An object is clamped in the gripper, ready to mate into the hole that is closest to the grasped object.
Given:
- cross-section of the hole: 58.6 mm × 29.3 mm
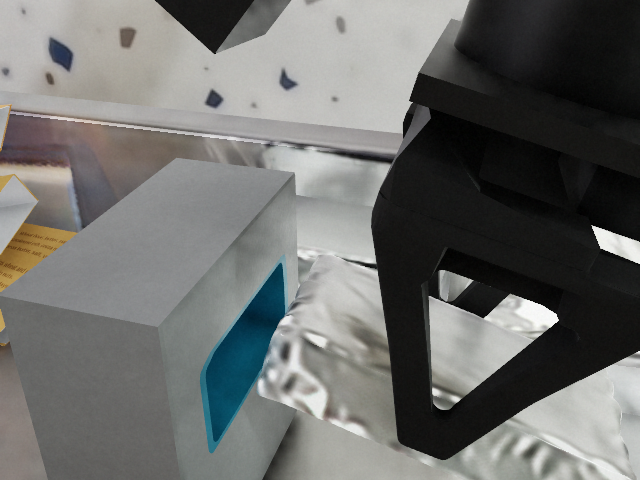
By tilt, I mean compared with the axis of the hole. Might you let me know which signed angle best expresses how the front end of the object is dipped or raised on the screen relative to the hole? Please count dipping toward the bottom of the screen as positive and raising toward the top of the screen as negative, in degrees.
-12°
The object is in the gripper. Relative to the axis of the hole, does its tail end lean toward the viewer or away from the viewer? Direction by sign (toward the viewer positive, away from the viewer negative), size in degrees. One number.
-14
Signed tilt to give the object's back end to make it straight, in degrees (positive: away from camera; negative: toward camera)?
-14°
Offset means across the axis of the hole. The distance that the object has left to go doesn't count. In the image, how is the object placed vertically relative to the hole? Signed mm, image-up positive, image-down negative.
+12 mm
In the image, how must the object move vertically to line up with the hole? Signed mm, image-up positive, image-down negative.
-12 mm
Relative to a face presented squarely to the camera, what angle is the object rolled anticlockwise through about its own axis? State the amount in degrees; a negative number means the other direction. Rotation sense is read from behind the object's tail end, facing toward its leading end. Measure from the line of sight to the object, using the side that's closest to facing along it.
32
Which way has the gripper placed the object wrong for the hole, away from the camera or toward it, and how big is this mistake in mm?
Away from the camera, 6 mm.
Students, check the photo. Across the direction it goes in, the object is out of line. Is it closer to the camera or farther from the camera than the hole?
Farther
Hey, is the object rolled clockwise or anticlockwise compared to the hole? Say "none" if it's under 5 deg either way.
clockwise
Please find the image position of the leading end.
(286, 313)
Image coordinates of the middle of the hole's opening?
(251, 345)
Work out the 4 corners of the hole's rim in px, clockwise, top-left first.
(282, 257), (285, 329), (213, 447), (204, 365)
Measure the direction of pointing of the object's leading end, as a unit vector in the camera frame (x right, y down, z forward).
[-0.92, -0.39, 0.07]
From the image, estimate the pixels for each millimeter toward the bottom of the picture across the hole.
3.3
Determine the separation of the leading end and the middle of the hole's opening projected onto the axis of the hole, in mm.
7
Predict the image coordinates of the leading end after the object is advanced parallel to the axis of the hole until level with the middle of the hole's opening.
(265, 309)
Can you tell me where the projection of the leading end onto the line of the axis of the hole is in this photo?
(273, 349)
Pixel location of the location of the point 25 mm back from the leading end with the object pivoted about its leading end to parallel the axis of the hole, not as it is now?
(363, 327)
